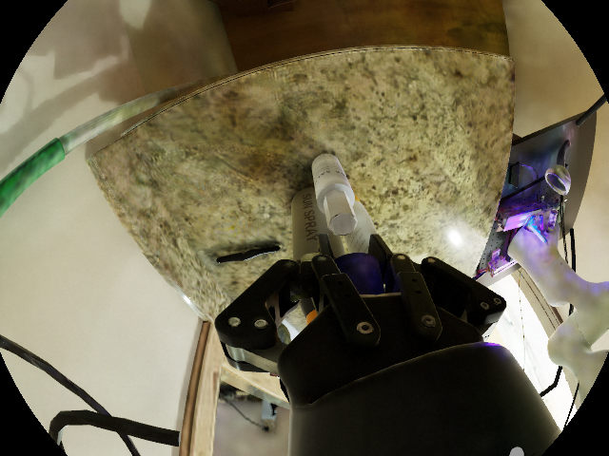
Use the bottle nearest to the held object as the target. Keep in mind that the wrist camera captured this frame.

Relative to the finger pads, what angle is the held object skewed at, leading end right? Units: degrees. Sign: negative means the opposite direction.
1
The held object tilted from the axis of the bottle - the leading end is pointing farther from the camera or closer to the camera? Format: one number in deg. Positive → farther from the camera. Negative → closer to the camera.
-4
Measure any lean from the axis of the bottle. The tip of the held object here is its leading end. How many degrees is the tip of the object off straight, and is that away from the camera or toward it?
4°, toward the camera
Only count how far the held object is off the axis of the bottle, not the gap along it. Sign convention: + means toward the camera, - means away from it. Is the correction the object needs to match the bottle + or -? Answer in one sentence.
The correction is +.
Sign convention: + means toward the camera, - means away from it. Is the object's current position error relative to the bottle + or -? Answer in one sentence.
The error is -.
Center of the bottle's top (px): (342, 224)
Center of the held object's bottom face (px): (353, 268)
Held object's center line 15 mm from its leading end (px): (356, 287)
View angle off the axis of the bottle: 38 deg
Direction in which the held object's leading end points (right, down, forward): [0.02, -0.68, 0.73]
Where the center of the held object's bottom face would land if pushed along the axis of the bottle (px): (344, 234)
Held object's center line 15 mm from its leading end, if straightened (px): (357, 286)
